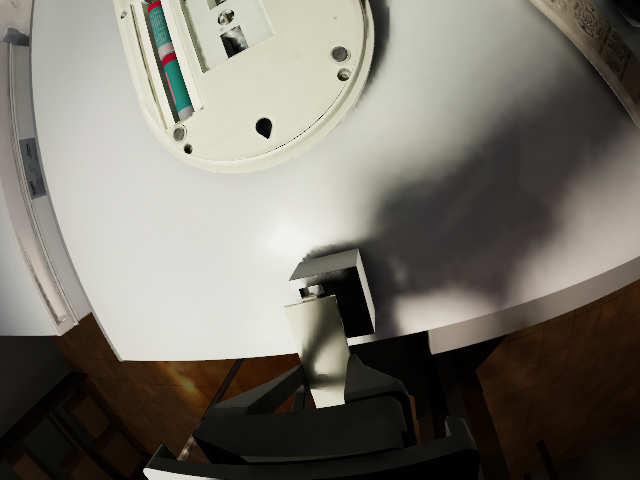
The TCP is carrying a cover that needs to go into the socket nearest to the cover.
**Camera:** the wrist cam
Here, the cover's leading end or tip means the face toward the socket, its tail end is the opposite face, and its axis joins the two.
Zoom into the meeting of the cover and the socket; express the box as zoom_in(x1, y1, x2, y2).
zoom_in(270, 240, 370, 340)
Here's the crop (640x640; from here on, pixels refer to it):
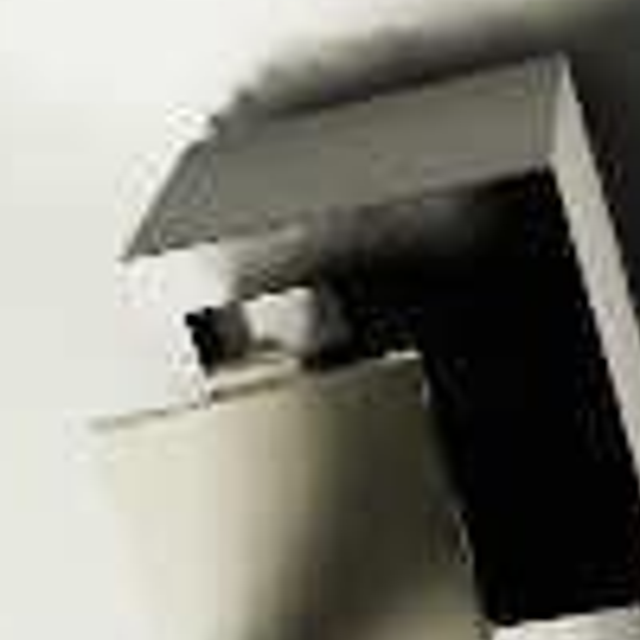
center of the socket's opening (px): [270, 343]
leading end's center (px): [270, 367]
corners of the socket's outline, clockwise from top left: [181, 312], [329, 282], [360, 374], [214, 402]
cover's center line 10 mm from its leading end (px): [256, 400]
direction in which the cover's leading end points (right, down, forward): [0.10, -0.09, 0.99]
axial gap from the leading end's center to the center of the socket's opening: 7 mm
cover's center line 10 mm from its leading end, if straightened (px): [250, 422]
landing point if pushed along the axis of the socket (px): [284, 329]
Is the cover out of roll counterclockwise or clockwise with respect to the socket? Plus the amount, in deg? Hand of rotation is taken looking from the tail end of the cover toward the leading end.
1° clockwise
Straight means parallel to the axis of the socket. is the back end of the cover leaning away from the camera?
no
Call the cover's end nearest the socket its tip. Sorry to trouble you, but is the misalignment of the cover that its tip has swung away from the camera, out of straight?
Yes
